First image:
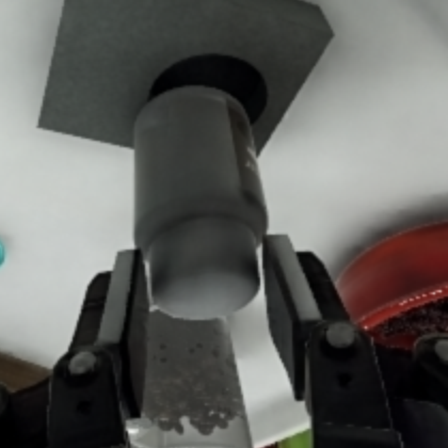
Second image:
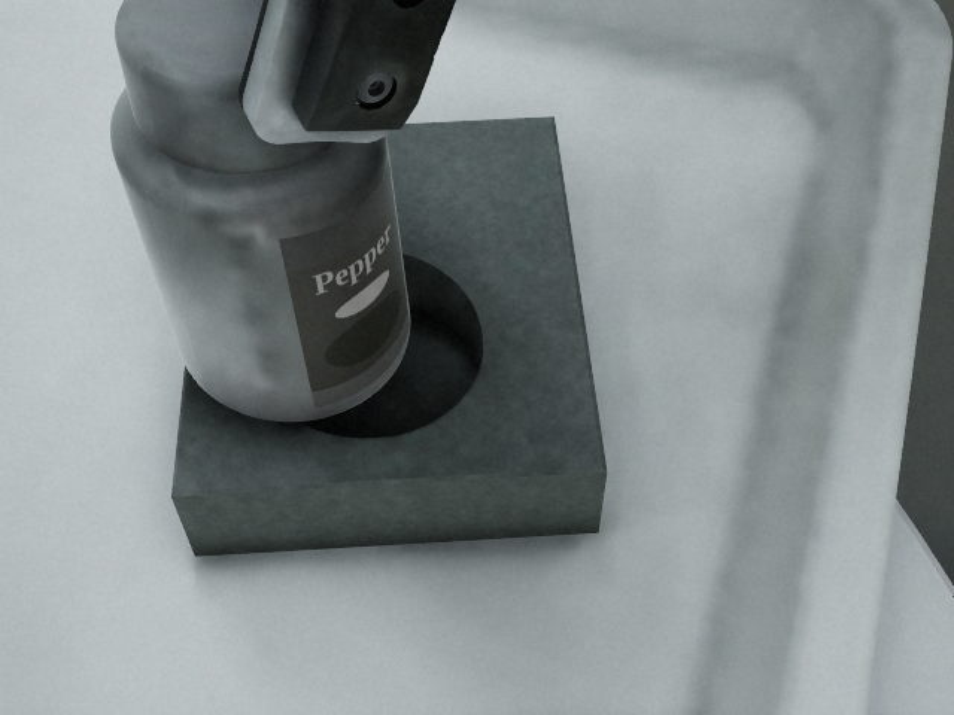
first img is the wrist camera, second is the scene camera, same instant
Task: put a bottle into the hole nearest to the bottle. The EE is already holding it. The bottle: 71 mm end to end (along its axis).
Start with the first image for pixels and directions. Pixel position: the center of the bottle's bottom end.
(191, 126)
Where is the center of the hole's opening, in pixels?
(207, 101)
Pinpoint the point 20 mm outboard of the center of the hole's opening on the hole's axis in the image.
(212, 137)
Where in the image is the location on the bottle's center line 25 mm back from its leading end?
(195, 173)
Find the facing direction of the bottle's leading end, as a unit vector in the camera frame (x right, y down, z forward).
[-0.08, -0.65, 0.75]
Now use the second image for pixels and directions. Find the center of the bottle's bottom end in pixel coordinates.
(295, 329)
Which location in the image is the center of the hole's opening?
(365, 338)
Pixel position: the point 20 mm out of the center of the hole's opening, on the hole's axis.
(355, 265)
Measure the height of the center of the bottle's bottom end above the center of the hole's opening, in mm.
0.9 mm
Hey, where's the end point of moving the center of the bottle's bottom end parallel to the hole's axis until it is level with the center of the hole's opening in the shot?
(296, 332)
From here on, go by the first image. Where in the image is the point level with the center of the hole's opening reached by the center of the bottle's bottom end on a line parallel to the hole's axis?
(191, 124)
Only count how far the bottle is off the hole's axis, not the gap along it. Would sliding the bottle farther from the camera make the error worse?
Yes
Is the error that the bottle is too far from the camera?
Yes
